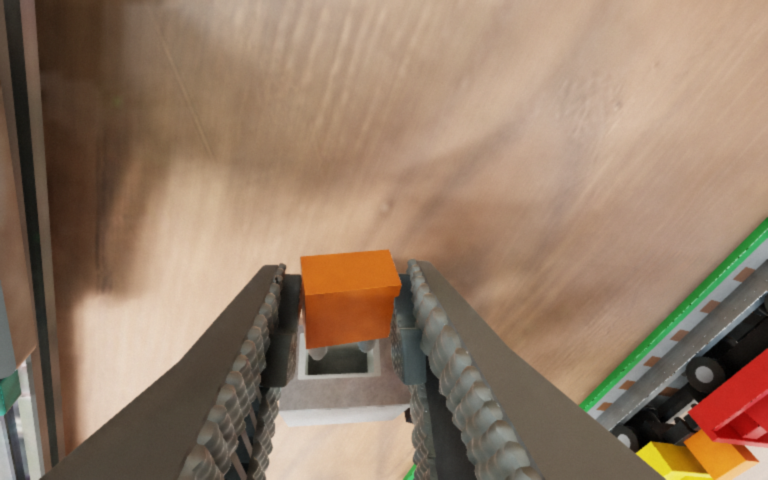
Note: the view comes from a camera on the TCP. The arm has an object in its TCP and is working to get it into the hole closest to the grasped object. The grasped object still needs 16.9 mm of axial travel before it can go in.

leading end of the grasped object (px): [341, 351]
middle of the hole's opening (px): [339, 354]
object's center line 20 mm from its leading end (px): [346, 311]
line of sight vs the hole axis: 15°
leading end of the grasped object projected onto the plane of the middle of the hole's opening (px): [339, 365]
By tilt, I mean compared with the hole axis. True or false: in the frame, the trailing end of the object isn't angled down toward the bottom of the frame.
True
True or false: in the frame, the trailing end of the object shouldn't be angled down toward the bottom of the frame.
False
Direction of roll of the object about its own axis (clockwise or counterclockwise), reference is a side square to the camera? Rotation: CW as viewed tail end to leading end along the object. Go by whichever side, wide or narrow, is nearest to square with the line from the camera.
counterclockwise
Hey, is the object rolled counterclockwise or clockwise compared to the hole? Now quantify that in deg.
8° counterclockwise
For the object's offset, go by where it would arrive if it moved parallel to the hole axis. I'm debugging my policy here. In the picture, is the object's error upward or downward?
Downward
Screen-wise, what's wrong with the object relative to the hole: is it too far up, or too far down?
It's too far down on the screen.
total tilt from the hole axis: 15°
